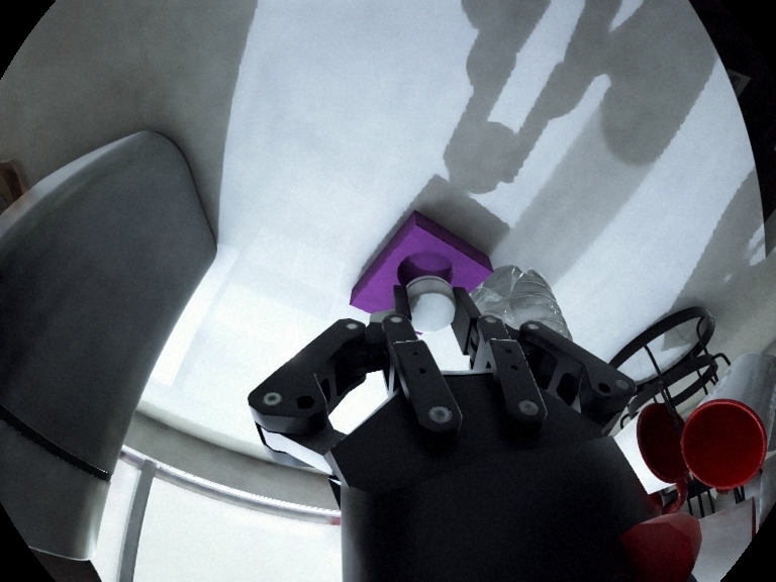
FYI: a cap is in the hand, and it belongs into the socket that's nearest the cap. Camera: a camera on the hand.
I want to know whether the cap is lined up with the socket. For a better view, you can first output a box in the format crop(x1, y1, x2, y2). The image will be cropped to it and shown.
crop(390, 240, 500, 350)
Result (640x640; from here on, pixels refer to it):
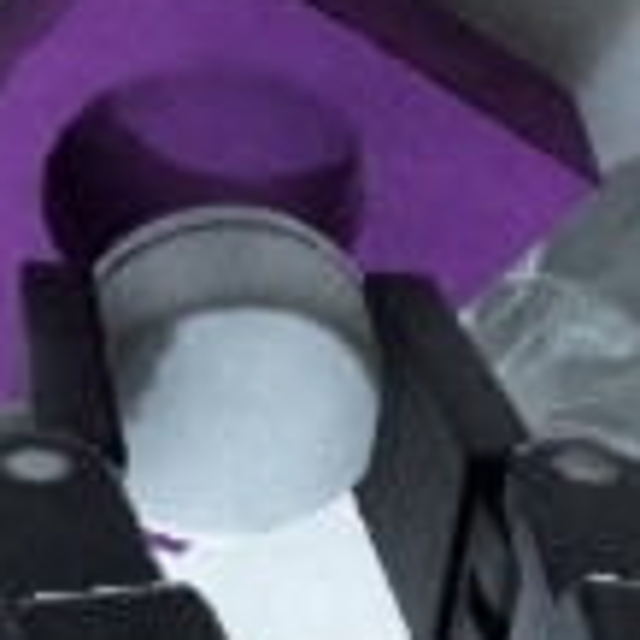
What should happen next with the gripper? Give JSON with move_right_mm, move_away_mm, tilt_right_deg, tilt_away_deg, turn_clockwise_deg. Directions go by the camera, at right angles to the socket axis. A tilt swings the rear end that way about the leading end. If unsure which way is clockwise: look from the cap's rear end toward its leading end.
{"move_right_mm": 0.1, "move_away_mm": 0.5, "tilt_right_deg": -3, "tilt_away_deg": 11, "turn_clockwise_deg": 0}
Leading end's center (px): (218, 338)
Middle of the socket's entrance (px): (207, 196)
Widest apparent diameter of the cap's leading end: 303 px
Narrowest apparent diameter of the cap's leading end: 251 px
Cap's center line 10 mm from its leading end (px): (229, 397)
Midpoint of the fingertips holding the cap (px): (218, 359)
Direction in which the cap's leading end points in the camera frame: [0.00, -0.54, 0.84]
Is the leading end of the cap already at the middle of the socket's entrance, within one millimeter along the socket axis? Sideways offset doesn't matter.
No
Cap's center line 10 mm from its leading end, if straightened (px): (224, 413)
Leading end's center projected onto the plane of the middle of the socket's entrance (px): (205, 192)
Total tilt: 12°
